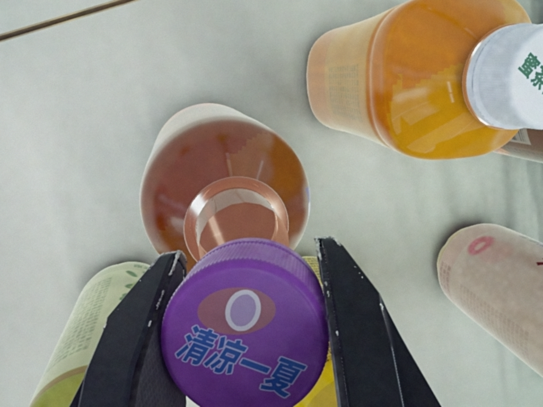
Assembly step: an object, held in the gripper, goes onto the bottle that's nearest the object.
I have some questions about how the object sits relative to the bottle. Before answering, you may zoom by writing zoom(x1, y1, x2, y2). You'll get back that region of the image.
zoom(110, 130, 380, 400)
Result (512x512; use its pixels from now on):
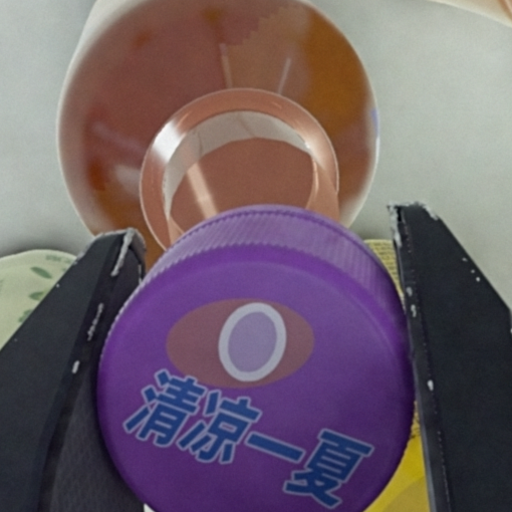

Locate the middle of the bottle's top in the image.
[255, 220]

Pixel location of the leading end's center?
[271, 336]

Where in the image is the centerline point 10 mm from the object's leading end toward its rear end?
[262, 371]

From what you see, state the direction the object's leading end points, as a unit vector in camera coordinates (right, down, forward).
[0.05, -0.12, 0.99]

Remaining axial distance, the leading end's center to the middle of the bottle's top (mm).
29.6 mm

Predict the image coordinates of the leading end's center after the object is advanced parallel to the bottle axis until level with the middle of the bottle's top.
[240, 239]

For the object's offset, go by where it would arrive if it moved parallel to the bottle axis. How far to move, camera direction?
1.9 mm toward the camera.

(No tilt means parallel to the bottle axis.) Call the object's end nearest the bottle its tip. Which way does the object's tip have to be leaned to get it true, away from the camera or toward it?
Toward

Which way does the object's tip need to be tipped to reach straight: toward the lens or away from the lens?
Toward the lens, by 11.4°.

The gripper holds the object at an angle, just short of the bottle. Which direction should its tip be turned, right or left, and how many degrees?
Left, 10.6 degrees

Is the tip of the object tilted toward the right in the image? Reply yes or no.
yes

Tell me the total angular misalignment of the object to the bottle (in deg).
15.5°
